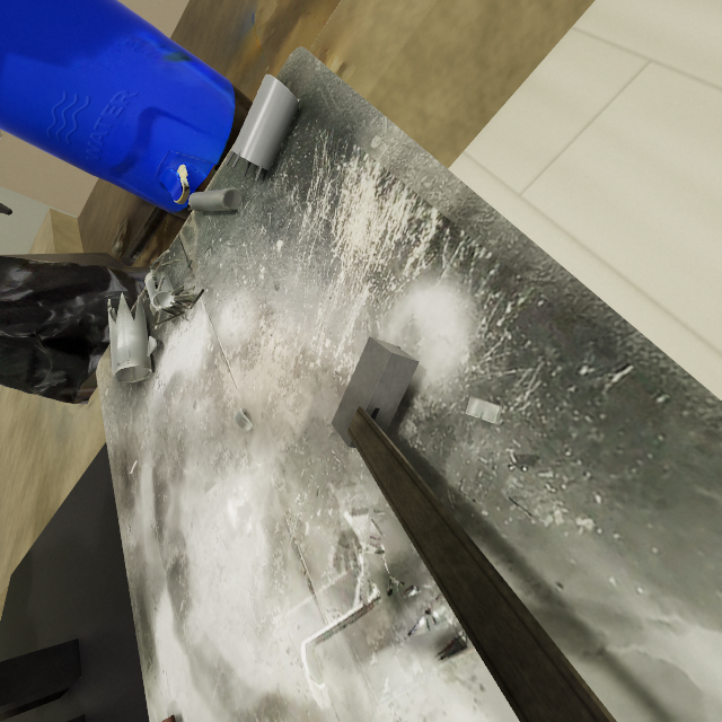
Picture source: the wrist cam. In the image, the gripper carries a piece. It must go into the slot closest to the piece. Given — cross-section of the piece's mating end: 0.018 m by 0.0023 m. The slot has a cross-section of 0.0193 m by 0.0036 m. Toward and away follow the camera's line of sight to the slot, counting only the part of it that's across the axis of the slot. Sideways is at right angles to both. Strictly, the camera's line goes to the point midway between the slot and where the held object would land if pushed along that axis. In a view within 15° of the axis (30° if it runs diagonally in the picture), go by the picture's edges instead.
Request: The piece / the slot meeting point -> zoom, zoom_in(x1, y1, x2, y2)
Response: zoom_in(290, 360, 410, 480)
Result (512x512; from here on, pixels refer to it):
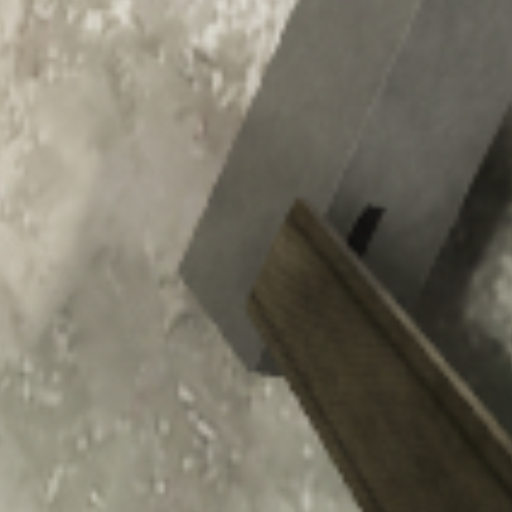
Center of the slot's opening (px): (346, 267)
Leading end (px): (275, 254)
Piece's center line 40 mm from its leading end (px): (400, 437)
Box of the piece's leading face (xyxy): [245, 196, 308, 311]
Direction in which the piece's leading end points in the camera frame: [-0.36, -0.39, 0.85]
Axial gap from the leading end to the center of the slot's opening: 2.4 mm
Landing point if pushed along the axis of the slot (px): (268, 245)
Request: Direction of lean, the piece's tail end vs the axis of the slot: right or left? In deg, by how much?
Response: Left, 3°
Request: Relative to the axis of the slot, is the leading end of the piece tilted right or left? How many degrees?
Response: Right, 3°
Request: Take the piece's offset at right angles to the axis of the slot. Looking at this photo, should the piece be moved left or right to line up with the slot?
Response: It should be moved right.
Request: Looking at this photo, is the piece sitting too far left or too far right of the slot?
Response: It's sitting too far left.
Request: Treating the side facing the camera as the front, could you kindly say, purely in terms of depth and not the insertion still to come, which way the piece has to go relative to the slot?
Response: Toward the back
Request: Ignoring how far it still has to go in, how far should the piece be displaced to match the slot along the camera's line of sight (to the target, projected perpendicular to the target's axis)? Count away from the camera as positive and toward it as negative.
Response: +11.7 mm
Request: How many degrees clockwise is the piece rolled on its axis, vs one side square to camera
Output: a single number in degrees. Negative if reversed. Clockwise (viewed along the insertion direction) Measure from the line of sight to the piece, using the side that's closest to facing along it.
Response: -35
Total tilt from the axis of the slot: 3°
